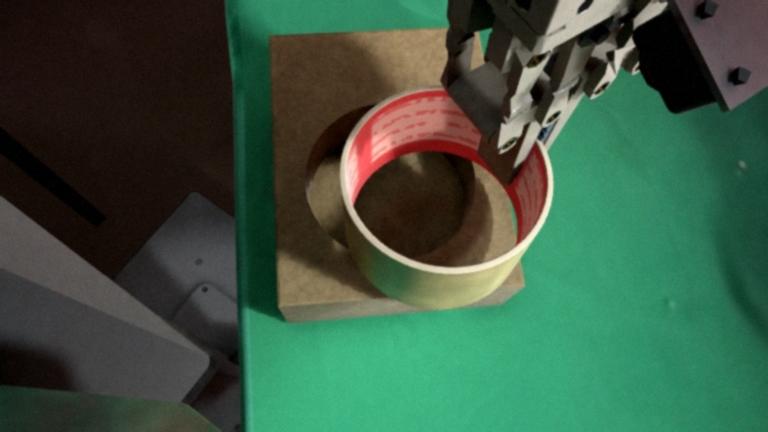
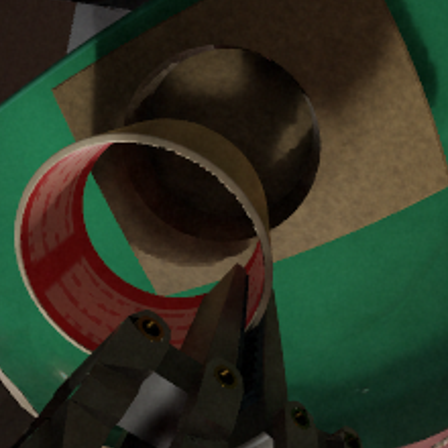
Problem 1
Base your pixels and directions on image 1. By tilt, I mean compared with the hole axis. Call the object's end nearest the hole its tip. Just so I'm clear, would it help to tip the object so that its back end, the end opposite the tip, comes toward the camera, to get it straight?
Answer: Yes
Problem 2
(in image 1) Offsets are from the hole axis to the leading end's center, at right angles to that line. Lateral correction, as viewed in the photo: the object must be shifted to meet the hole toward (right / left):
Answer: Left
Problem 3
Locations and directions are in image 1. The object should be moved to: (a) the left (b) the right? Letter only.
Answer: a
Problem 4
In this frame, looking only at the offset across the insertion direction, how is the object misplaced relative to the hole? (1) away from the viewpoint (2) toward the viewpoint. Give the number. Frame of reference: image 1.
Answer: 2
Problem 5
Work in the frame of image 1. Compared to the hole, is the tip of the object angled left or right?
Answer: Right.
